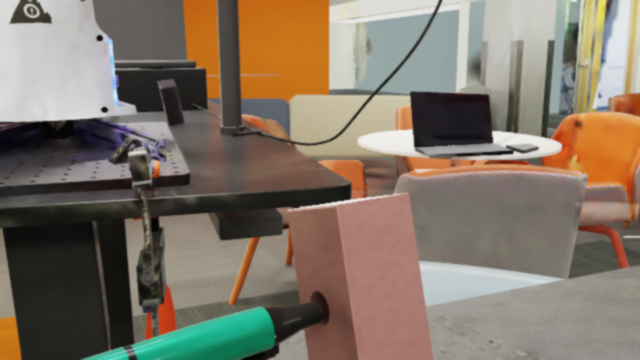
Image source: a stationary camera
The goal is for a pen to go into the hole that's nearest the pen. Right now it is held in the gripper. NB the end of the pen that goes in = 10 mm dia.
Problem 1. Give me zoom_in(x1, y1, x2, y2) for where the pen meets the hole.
zoom_in(200, 160, 400, 360)
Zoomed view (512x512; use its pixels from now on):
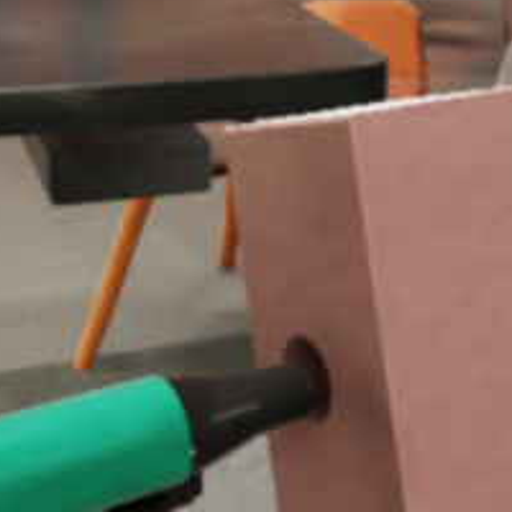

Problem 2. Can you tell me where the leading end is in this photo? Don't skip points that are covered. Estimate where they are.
(303, 387)

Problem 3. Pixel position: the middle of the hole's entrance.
(306, 380)

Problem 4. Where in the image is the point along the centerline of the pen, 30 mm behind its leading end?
(57, 461)

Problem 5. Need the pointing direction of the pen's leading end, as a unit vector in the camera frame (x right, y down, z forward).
[0.83, -0.13, 0.54]

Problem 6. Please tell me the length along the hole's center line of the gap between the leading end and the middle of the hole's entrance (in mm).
5.4 mm

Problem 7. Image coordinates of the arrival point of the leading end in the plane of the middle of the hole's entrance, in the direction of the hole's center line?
(342, 377)

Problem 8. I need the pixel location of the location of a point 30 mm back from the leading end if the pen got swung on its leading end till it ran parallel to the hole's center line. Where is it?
(56, 455)

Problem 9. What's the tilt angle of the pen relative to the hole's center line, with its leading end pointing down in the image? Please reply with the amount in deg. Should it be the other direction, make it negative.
-1

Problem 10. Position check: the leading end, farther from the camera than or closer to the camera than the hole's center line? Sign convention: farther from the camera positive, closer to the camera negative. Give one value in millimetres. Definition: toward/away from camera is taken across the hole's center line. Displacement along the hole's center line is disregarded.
-8.2

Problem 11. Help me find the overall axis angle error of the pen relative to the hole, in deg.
1°
